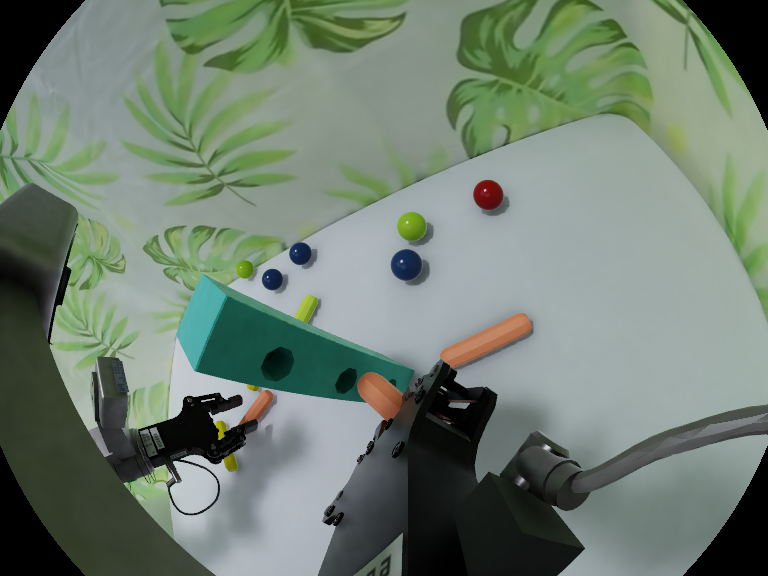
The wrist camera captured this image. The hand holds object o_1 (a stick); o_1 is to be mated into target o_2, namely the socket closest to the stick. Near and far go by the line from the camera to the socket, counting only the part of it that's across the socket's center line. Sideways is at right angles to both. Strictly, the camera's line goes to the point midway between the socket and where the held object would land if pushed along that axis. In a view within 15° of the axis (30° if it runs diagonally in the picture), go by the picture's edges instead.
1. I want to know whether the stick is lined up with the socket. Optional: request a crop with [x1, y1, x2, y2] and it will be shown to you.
[330, 310, 440, 420]
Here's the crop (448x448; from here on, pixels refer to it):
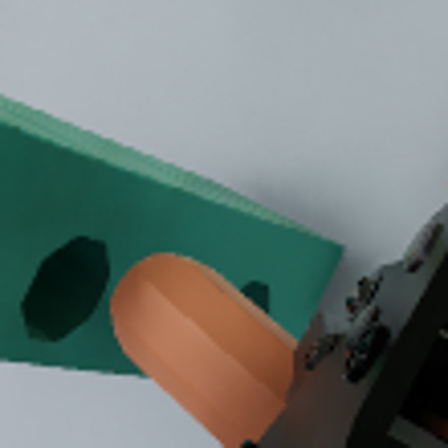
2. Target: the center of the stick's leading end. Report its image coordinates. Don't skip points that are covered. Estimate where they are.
(141, 284)
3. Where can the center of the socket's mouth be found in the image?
(67, 290)
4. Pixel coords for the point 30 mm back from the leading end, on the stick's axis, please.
(268, 399)
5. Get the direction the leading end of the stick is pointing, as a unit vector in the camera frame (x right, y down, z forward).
[-0.68, -0.43, 0.59]
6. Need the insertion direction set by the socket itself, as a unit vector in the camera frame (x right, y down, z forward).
[-0.76, -0.26, 0.60]
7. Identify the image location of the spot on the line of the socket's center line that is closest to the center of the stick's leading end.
(113, 320)
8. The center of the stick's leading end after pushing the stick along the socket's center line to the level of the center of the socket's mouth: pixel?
(94, 256)
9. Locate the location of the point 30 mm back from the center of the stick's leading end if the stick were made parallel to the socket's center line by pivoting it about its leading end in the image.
(283, 368)
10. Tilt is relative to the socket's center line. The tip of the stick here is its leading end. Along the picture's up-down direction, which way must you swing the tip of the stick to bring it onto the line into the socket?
Downward
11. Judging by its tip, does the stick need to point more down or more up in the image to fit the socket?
down
